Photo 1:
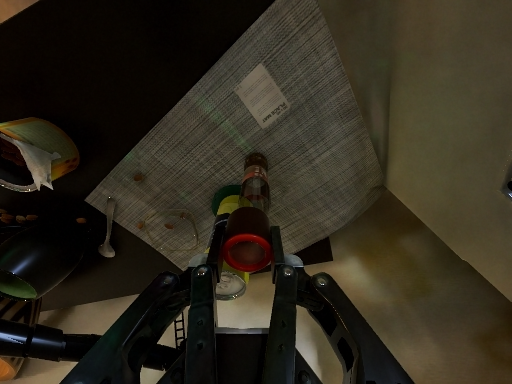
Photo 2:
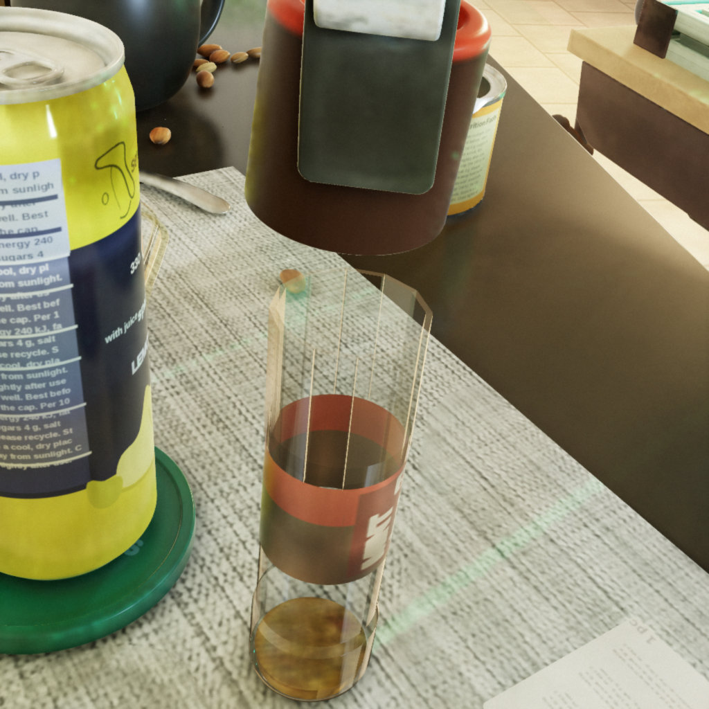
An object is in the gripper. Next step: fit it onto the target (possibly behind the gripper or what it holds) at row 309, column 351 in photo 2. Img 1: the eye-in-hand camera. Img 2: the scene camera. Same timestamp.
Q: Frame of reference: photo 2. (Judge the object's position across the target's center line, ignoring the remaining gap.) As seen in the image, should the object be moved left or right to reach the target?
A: Right

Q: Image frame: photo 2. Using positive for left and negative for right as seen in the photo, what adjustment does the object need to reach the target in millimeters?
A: -3.1 mm

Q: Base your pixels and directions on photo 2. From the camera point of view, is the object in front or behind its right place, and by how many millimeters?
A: Behind, 4.3 mm

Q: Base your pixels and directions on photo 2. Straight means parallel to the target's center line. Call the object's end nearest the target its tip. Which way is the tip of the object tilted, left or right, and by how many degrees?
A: Left, 3 degrees

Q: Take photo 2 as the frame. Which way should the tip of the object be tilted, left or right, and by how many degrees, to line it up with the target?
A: Right, 3 degrees

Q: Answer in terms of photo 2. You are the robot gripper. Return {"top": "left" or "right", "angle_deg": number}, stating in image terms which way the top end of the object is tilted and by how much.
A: {"top": "right", "angle_deg": 3}
